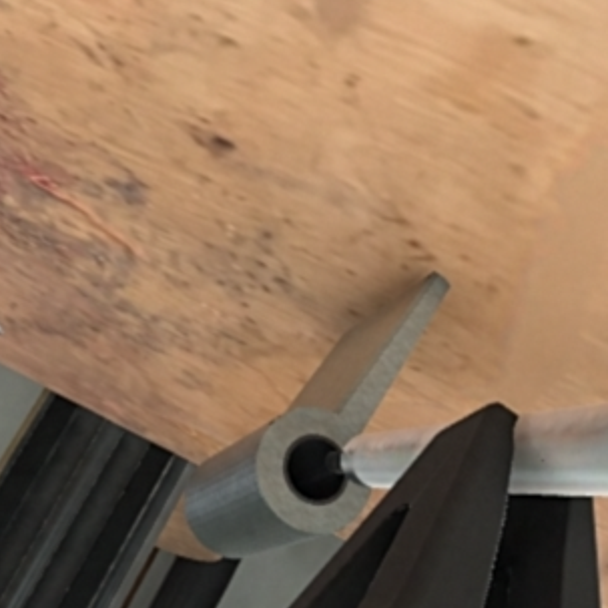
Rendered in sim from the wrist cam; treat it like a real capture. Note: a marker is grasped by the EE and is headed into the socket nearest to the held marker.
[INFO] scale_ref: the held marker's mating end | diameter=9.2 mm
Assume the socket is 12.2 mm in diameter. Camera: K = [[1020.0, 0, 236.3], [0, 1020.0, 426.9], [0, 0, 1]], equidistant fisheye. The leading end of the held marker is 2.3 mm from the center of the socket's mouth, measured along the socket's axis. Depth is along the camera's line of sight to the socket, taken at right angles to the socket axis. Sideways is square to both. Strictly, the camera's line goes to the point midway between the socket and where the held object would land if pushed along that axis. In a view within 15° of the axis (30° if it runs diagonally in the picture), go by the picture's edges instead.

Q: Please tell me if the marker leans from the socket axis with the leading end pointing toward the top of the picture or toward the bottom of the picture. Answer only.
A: Up

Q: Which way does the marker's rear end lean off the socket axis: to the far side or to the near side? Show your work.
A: If it were straight, the marker would be seen about 28° from end-on
It's seen about 16° from end-on
Its rear end leans 28 - 16 = 12° to the near side, so its leading end points to the far side
Answer: Near side

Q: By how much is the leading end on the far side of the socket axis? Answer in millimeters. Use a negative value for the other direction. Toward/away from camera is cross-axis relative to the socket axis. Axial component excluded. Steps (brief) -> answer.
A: Leading end at (334, 461), socket at (316, 469)
Gap along the axis ≈ 2.3 mm
Pushed straight in, it lands at (329, 464)
Its miss has a component of 13.9 px to the far side
Scale that way ≈ 4.64 px/mm
Offset = 13.9 / 4.64 = 3.0 mm
Answer: 3.0
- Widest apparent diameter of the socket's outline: 64 px
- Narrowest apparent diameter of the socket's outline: 57 px
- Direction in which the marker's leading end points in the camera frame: [-0.18, 0.04, 0.98]
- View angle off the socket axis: 26°
